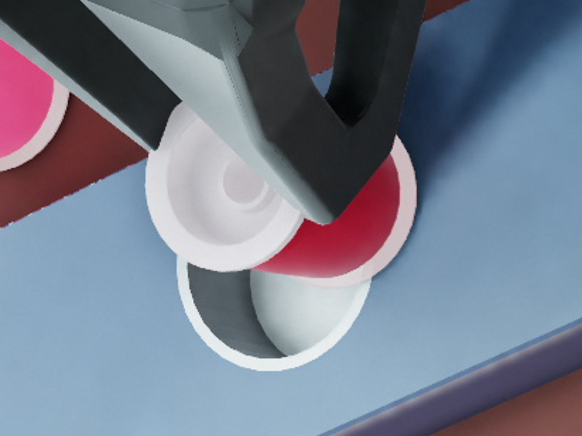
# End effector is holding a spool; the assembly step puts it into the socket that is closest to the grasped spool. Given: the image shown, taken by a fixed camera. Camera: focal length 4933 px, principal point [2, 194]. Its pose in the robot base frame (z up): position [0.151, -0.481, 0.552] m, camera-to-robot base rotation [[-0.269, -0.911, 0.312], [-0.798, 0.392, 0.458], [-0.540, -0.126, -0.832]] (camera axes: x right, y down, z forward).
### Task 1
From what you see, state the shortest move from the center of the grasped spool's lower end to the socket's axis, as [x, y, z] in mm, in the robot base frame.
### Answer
[-3.1, 11.4, 0.0]
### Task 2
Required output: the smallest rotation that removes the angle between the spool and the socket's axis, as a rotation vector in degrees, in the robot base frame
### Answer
[1, 2, 0]
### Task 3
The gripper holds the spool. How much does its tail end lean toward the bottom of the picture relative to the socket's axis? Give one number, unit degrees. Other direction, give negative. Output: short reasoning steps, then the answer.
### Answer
Leading end at [337, 198]
20 mm back along its center line: [257, 182]
If it were straight, that would be at [257, 177]
The difference has a component of 5.1 px toward the bottom of the picture
At about 8.28 px/mm, that's 5.1 / 8.28 = 0.6 mm
Its tail end leans asin(0.6 / 20) = 2° that way, so its leading end points toward the top of the picture
So: 2
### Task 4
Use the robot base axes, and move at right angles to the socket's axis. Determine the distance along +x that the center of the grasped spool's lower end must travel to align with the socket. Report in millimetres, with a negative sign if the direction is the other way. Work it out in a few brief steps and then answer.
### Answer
Move toward the bottom of the picture ≈ 9.1 mm, along [-0.82, 0.57, 0.00]
Move to the far side ≈ 7.6 mm, along [0.57, 0.82, 0.00]
x: 9.1 × -0.82 + 7.6 × 0.57 = -3.1 mm
So: -3.1
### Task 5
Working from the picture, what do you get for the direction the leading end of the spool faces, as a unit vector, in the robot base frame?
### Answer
[0.03, -0.01, -1.00]
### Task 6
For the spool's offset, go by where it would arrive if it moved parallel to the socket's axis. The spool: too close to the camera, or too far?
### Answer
Too close
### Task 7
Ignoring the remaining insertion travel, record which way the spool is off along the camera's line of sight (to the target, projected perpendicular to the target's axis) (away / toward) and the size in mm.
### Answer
Toward, 7.6 mm
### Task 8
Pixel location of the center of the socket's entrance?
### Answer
[274, 258]
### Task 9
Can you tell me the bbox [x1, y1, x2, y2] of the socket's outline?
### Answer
[187, 157, 363, 358]
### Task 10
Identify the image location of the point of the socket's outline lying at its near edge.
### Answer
[360, 279]
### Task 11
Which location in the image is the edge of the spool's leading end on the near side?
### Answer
[416, 217]
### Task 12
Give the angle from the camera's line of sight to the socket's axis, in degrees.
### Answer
30 deg
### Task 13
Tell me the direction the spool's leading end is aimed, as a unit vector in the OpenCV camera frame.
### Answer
[0.54, 0.09, 0.84]
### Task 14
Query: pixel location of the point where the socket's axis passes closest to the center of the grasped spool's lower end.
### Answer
[268, 256]
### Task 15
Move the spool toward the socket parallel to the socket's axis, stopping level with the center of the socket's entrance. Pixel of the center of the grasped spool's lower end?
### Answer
[343, 199]
